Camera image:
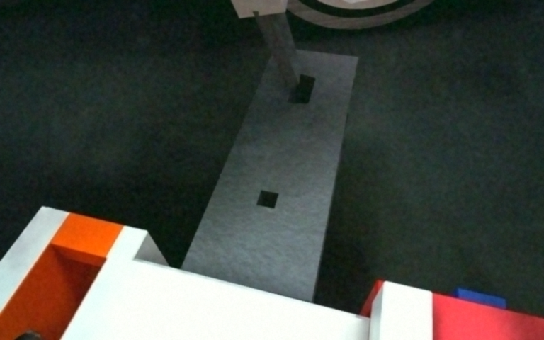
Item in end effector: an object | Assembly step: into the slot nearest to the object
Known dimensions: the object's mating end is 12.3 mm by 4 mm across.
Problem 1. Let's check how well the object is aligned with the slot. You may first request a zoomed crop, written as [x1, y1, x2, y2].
[220, 0, 380, 160]
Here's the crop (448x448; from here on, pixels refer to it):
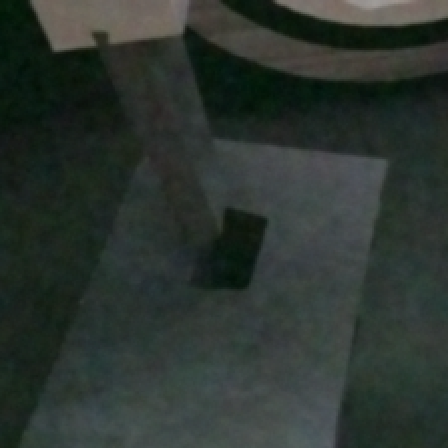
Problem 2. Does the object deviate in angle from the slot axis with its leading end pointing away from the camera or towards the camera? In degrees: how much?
13° away
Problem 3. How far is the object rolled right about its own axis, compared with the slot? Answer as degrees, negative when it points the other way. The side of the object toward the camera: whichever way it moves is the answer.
+5
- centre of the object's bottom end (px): (209, 218)
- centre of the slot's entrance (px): (230, 248)
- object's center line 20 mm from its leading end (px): (163, 90)
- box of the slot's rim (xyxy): [190, 207, 267, 289]
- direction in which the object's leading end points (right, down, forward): [0.28, 0.41, 0.87]
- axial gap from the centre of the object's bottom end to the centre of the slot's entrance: 4.1 mm
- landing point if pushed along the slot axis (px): (208, 246)
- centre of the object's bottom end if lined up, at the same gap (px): (231, 220)
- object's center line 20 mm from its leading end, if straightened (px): (213, 56)
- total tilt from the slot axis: 19°
